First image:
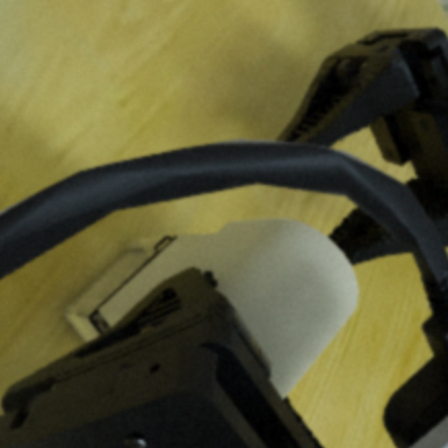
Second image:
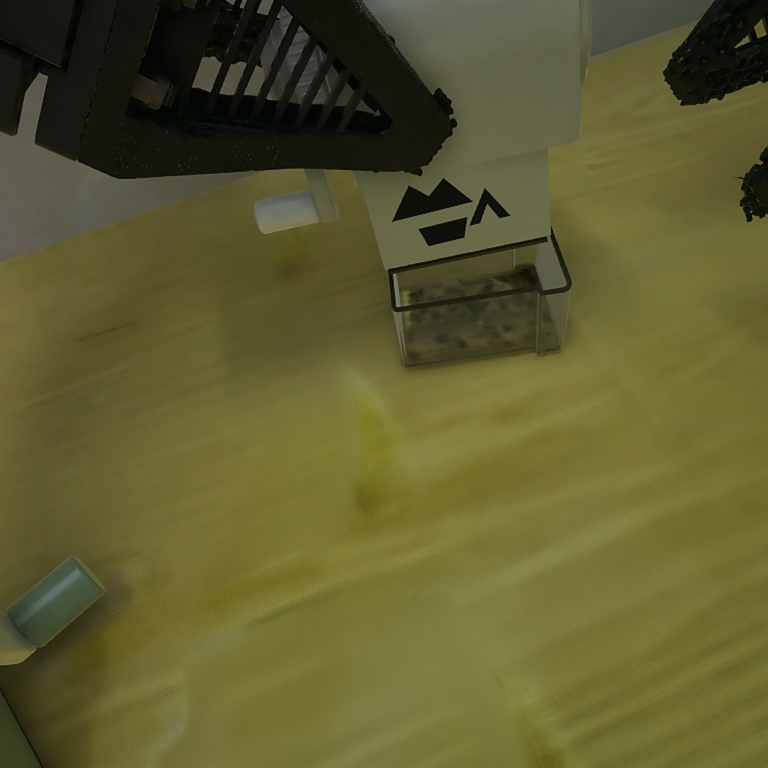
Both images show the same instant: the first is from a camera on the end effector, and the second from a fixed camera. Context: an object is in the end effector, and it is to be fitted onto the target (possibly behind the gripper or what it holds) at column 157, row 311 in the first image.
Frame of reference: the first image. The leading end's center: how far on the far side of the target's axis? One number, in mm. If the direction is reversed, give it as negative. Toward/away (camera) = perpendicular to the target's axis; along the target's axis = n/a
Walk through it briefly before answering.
The first image: leading end at (168,313), target at (157,311)
The second image: leading end at (456,211), target at (471,255)
Let g be the gap along the axis, d the offset away from the first image's camera, and s the offset downward in the first image
s ≈ 0.3 mm
In the first image it looks 5.0 mm out along the axis: 0.55 g + 0.83 d = 5.0
In the second image it looks 14.1 mm out along the axis: 0.78 g - 0.43 d - 0.45 s = 14.1
Solving: g = 15.8 mm, d = -4.4 mm
So: -4.4
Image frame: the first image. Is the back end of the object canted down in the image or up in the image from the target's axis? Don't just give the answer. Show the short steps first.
Leading end at (168,313)
50 mm back along its center line: (244,327)
If it were straight, that would be at (248,323)
The difference has a component of 4.1 px down in the image
At about 2.81 px/mm, that's 4.1 / 2.81 = 1.5 mm
Its back end leans asin(1.5 / 50) = 2° that way, so its leading end points up in the image
So: Down
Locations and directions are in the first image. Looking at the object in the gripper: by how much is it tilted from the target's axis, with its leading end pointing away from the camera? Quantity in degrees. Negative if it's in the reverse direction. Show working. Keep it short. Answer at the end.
Leading end at (168,313)
50 mm back along its center line: (244,327)
If it were straight, that would be at (248,323)
The difference has a component of 4.0 px toward the camera
At about 2.06 px/mm, that's 4.0 / 2.06 = 1.9 mm
Its back end leans asin(1.9 / 50) = 2° that way, so its leading end points away from the camera
So: +2
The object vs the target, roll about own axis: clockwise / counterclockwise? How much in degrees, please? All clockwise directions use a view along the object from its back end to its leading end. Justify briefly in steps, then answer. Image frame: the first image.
Across its leading end, its midline runs from (129,352) to (205,277)
Matched to the target, that would run from (129,352) to (205,277)
So it's rolled about 0°
So: 0 degrees
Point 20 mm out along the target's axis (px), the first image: (183,314)
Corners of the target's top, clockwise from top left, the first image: (83,313), (170,232), (219,307), (144,390)
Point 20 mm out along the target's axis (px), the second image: (467,204)
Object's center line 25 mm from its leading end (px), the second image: (445,139)
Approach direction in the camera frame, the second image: [0.17, 0.64, 0.75]
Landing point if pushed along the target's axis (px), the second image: (460,251)
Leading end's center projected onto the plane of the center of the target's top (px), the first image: (148,310)
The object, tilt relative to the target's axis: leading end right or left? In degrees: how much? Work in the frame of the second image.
Right, 3 degrees
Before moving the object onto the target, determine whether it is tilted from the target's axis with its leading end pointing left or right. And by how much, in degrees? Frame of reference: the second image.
Right, 3 degrees
